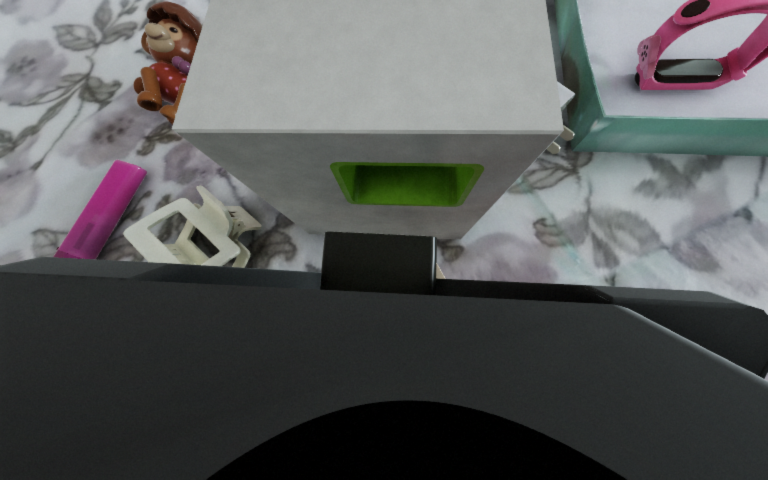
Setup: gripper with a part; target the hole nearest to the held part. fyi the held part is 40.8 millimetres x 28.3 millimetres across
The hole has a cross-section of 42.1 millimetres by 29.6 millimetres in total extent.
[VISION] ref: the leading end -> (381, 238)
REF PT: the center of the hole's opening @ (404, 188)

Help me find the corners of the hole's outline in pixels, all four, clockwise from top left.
(336, 164), (477, 166), (455, 205), (353, 202)
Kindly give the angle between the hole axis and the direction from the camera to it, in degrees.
64°
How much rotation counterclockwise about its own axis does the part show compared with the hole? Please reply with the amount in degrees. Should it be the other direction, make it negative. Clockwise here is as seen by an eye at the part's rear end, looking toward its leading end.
-3
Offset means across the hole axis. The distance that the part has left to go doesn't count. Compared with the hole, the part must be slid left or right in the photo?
Right
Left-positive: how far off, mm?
7.9 mm
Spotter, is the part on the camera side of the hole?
No
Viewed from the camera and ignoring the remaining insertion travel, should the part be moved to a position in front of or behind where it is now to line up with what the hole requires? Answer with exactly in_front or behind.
in_front
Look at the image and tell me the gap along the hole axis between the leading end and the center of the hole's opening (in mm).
14.9 mm
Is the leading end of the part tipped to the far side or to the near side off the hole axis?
Near side
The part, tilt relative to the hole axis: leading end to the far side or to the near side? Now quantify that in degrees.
Near side, 6°
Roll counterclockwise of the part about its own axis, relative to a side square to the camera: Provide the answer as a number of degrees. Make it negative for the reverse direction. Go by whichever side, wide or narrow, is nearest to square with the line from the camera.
1
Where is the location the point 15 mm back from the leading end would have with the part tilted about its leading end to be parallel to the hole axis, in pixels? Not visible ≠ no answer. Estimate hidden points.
(379, 275)
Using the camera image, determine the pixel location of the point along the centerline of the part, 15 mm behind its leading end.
(379, 276)
